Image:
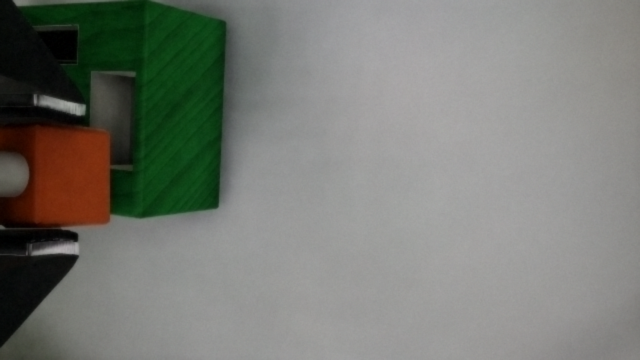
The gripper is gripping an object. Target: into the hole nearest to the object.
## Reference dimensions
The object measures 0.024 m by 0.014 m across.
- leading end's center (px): [94, 178]
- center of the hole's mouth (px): [109, 120]
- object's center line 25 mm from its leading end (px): [10, 174]
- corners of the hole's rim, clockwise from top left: [88, 69], [134, 70], [131, 172], [85, 167]
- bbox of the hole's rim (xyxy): [85, 69, 134, 172]
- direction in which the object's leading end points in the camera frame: [0.45, 0.03, 0.89]
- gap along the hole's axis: 8.6 mm
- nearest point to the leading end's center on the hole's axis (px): [84, 118]
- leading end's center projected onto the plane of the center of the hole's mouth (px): [119, 177]
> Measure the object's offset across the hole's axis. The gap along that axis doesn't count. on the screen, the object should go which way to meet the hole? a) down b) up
b
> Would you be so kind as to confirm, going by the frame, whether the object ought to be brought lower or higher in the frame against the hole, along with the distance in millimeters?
Higher, 15.1 mm
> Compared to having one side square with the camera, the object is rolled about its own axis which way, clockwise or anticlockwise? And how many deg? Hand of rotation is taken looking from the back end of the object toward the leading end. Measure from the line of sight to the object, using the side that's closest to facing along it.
anticlockwise, 4°
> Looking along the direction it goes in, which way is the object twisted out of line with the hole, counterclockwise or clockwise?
It's twisted 7° counterclockwise out of line.
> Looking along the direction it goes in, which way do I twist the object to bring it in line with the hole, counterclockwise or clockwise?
Twist it 7° clockwise.
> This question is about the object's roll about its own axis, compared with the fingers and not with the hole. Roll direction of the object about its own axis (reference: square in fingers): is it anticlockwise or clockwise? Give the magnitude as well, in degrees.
anticlockwise, 3°
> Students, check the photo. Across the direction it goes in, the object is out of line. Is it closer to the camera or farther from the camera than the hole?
Closer
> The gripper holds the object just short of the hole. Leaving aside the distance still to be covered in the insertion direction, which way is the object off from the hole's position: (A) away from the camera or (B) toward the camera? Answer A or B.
B
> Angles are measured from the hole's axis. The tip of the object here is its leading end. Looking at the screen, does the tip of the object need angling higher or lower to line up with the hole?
Higher
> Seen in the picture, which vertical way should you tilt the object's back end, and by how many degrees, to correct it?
Down, 4°
